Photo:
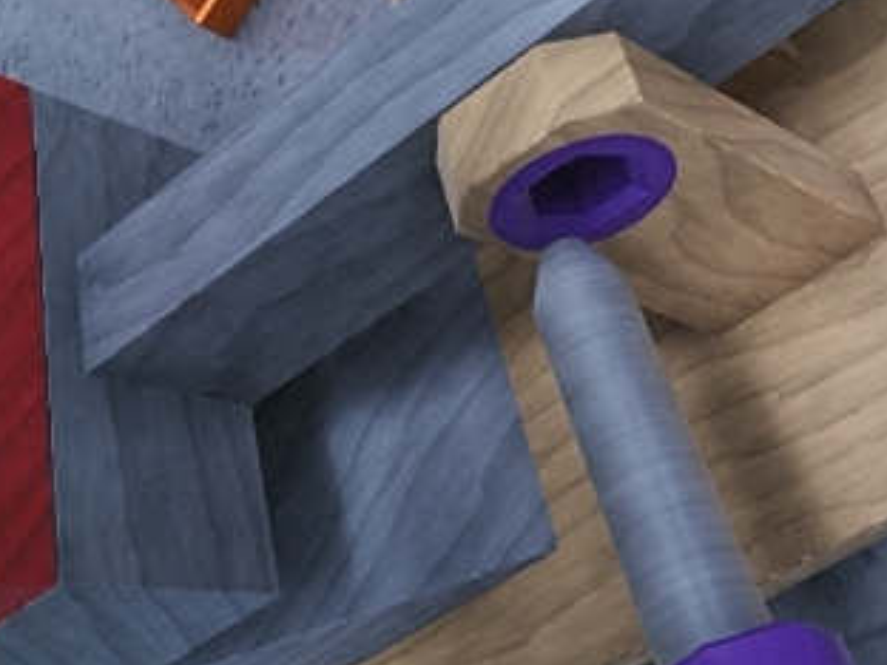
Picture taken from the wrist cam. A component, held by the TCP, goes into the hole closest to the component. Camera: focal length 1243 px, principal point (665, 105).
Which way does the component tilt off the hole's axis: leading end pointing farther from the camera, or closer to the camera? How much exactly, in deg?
Farther, 9°
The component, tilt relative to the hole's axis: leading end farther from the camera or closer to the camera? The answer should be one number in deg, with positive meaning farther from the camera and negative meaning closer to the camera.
9
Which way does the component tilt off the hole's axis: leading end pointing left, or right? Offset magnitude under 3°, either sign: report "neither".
neither
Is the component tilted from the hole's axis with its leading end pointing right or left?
Left
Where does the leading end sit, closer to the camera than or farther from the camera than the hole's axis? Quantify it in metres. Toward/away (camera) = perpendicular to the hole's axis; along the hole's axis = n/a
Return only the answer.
Closer, 0.0021 m
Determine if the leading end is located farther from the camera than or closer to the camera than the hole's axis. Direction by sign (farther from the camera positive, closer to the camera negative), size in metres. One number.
-0.0021
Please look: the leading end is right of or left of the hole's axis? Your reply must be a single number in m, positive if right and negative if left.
-0.0034
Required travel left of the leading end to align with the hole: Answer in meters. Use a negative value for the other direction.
-0.0034
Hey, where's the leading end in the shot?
(563, 252)
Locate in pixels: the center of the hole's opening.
(584, 192)
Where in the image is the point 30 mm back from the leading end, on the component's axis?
(692, 587)
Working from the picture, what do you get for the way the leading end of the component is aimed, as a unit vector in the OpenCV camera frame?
[-0.34, -0.66, 0.67]
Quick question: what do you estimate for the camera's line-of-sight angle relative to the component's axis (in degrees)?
52°
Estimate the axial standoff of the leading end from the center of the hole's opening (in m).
0.0060 m
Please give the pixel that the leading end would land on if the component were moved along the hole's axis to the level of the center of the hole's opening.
(543, 193)
